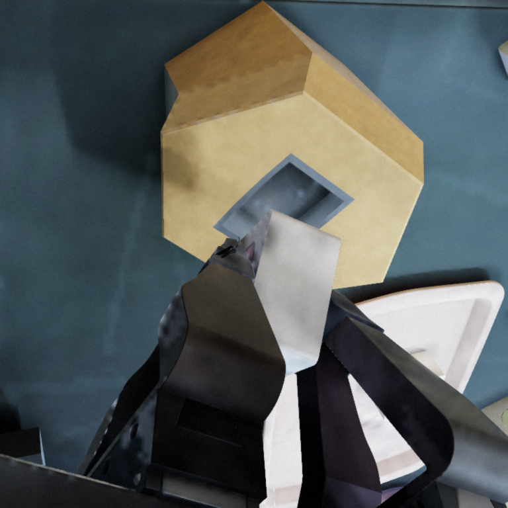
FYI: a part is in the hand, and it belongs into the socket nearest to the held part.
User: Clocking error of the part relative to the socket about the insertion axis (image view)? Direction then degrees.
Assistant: CCW 10.3 deg
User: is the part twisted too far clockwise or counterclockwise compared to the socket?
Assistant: counterclockwise
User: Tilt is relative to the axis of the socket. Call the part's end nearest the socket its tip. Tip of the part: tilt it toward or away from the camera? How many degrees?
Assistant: Away, 15.9°
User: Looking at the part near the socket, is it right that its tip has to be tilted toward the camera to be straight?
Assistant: No
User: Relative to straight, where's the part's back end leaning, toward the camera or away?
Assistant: It's leaning away from the camera.
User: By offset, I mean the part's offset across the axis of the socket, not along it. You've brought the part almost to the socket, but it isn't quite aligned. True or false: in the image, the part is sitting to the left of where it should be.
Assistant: False
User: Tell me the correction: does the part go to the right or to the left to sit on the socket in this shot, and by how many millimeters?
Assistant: To the left, 2 millimeters
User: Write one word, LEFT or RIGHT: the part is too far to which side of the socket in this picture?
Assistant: RIGHT
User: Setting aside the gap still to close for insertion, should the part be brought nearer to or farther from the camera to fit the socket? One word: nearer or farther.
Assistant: farther
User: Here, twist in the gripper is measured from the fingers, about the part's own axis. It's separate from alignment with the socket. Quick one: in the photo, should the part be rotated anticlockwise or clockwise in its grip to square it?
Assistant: It should be rotated clockwise in its grip.
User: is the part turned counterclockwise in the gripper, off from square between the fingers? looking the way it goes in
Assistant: yes
